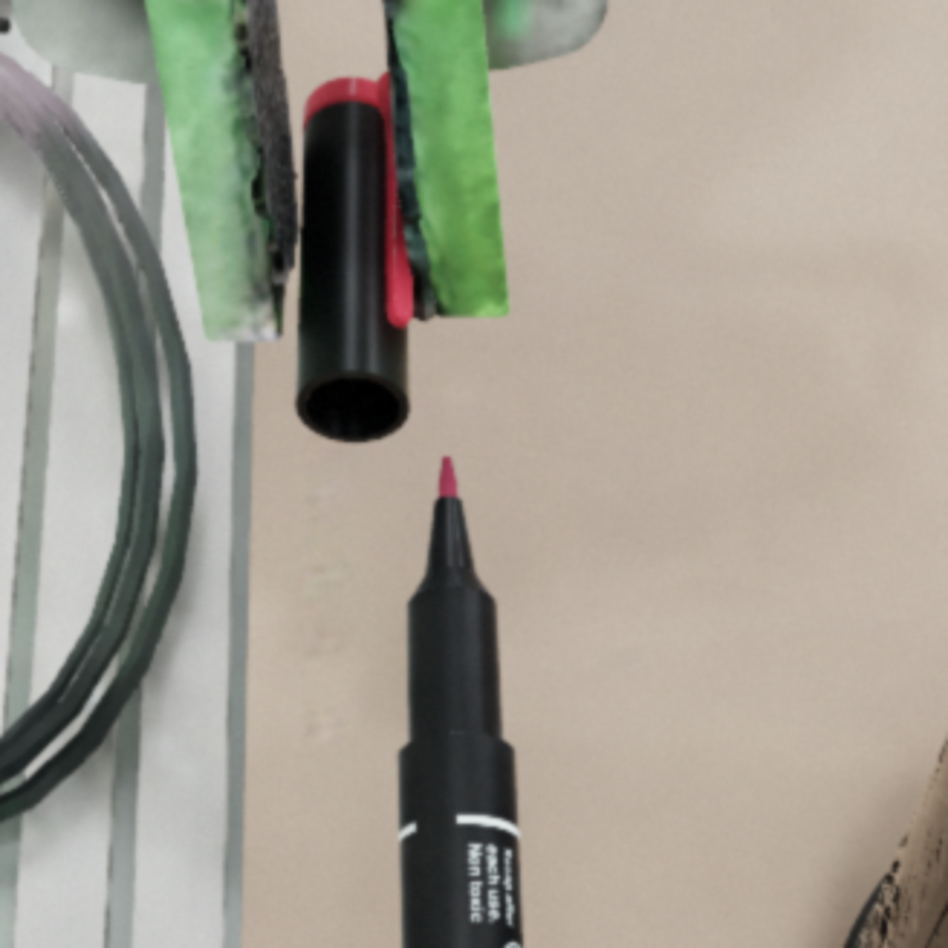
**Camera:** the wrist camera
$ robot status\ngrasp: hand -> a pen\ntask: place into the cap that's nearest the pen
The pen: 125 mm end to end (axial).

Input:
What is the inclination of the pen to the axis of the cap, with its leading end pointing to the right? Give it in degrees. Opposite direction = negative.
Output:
-1
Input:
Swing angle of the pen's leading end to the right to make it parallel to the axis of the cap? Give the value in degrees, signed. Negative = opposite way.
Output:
1
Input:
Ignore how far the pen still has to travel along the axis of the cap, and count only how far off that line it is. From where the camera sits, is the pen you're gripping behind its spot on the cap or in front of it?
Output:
Behind
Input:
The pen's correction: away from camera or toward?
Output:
Toward the camera.
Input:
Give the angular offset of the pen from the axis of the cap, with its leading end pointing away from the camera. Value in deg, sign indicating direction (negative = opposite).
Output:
-6
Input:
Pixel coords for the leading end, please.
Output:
[446, 456]
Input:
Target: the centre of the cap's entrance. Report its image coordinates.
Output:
[352, 408]
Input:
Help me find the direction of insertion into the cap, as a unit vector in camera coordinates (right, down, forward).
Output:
[-0.04, -0.91, 0.40]
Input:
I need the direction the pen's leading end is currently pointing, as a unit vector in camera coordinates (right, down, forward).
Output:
[-0.05, -0.95, 0.31]
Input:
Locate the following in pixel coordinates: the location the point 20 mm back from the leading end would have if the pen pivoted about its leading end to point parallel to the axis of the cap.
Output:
[450, 635]
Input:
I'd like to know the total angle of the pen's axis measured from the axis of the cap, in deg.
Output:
6
